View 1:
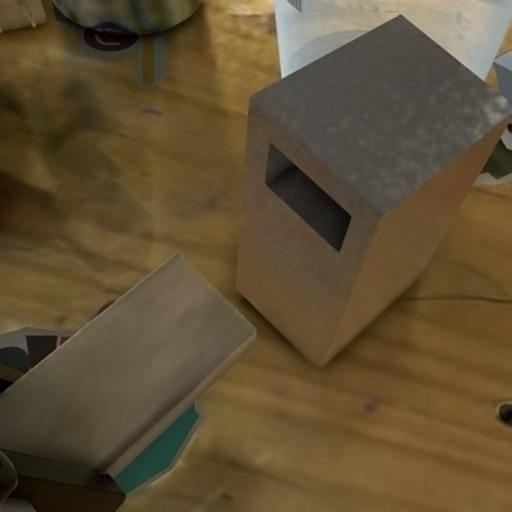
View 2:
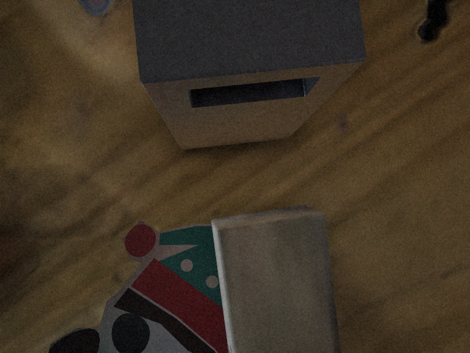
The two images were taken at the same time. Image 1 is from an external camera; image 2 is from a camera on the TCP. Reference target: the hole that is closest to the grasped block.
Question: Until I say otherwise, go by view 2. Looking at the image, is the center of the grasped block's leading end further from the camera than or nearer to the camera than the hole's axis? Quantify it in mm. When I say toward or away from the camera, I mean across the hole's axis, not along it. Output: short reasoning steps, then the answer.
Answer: View 2: leading end at (265, 216), hole at (251, 93)
View 1: leading end at (219, 298), hole at (305, 199)
Let g be the gap along the axis, d the offset away from view 2's camera, and s the offset to the right in view 2
s ≈ -0.1 mm
In view 2 it looks 28.5 mm out along the axis: 0.97 g + 0.23 d = 28.5
In view 1 it looks 7.1 mm across the axis (down is positive): 0.48 d + 0.88 s = 7.1
Solving: g = 25.8 mm, d = 15.0 mm
So: further, 15.0 mm
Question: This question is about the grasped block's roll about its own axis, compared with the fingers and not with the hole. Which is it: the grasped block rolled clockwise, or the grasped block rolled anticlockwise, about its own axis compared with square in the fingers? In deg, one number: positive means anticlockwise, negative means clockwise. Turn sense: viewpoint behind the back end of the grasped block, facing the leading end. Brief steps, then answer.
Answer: Across its leading end, its midline runs from (213, 224) to (315, 208)
Square in the fingers, that would run from (214, 221) to (318, 210)
So it's rolled about 16° clockwise
So: -16
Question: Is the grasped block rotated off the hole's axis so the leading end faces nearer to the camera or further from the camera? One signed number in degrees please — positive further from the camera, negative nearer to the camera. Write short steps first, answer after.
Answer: If it were straight, the grasped block would be seen about 91° from end-on
It's seen about 101° from end-on
Its back end leans 101 - 91 = 10° further from the camera, so its leading end points nearer to the camera
So: -10
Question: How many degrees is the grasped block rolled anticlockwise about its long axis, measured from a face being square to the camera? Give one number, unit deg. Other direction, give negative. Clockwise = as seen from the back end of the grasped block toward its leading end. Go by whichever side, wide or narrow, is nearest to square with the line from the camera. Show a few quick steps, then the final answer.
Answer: Across its leading end, its midline runs from (213, 224) to (315, 208)
Square to the camera, that would run from (213, 222) to (318, 209)
So it's rolled about 11° clockwise
So: -11
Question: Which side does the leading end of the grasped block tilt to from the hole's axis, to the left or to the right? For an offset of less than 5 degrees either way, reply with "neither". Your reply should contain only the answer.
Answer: neither
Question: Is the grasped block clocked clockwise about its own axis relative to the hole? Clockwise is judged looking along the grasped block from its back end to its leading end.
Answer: yes
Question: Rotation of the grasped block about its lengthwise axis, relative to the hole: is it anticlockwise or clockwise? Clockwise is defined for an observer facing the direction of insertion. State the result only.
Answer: clockwise
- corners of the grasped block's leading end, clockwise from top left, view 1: (178, 250), (257, 329), (257, 343), (184, 271)
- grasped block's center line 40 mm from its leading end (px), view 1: (63, 434)
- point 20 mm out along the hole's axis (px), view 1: (237, 247)
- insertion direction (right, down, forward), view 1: [0.64, -0.55, 0.54]
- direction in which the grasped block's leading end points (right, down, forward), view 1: [0.65, -0.64, 0.41]
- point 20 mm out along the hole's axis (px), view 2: (262, 189)
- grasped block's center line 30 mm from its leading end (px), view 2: (280, 338)
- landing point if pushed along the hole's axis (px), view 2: (253, 108)
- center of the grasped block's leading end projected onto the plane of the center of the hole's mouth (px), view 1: (302, 237)
